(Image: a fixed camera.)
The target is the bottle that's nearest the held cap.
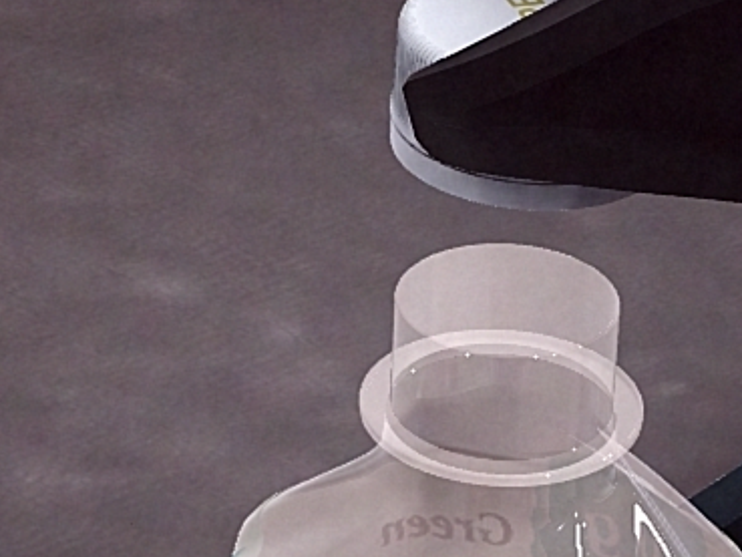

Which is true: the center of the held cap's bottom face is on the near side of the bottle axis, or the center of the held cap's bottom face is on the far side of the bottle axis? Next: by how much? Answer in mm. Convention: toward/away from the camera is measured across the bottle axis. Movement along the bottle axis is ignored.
far side, 6.9 mm
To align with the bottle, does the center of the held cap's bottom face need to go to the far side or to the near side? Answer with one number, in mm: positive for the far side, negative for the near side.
-6.9
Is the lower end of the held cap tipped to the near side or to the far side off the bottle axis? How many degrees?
near side, 3°
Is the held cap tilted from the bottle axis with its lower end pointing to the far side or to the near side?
near side
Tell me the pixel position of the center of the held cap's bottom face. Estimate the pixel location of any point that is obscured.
(528, 148)
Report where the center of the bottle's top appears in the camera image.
(507, 298)
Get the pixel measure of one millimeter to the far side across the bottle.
4.7
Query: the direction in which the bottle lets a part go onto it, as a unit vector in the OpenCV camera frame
[-0.04, 0.84, 0.54]
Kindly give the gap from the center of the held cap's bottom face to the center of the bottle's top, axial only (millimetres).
14.9 mm
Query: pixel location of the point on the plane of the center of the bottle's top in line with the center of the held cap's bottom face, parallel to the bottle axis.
(520, 266)
